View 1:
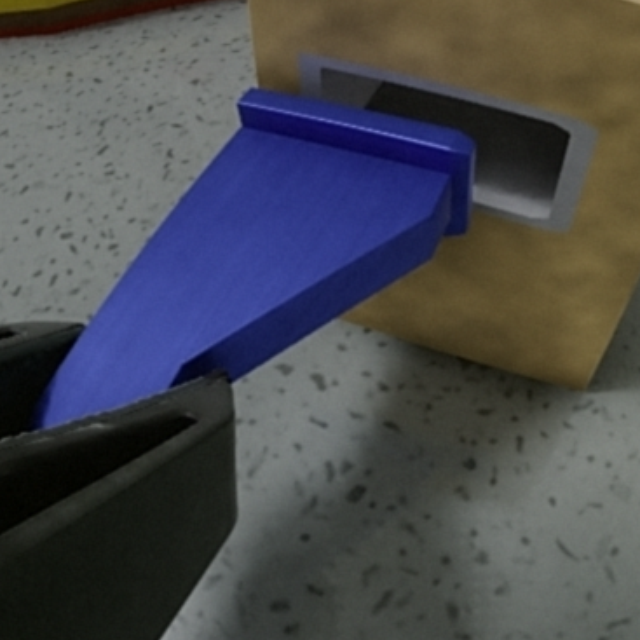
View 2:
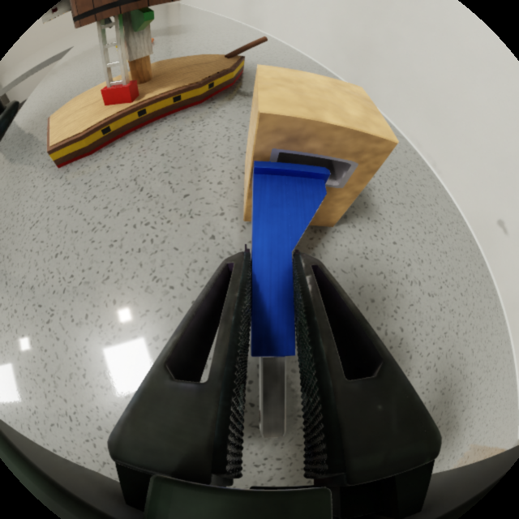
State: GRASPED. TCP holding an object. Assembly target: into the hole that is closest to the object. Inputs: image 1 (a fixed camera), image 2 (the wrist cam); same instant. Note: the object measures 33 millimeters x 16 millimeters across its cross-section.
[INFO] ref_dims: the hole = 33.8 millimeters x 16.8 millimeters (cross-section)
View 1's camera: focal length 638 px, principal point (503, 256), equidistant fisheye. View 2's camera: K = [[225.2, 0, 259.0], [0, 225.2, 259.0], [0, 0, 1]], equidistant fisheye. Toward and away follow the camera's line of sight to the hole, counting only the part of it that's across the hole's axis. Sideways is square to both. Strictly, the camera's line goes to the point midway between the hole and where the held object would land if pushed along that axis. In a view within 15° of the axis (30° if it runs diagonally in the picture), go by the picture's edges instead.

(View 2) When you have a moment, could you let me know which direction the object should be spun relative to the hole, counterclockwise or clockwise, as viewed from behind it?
Clockwise
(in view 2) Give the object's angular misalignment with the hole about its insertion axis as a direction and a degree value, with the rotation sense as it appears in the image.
anticlockwise 3 deg
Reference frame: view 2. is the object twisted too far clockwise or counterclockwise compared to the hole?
counterclockwise
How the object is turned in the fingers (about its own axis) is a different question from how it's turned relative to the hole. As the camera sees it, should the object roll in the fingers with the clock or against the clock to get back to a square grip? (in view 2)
against the clock
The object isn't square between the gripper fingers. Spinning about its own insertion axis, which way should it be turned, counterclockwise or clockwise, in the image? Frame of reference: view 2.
counterclockwise
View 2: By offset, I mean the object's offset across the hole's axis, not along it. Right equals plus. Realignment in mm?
10.4 mm
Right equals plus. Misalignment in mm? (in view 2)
-10.4 mm
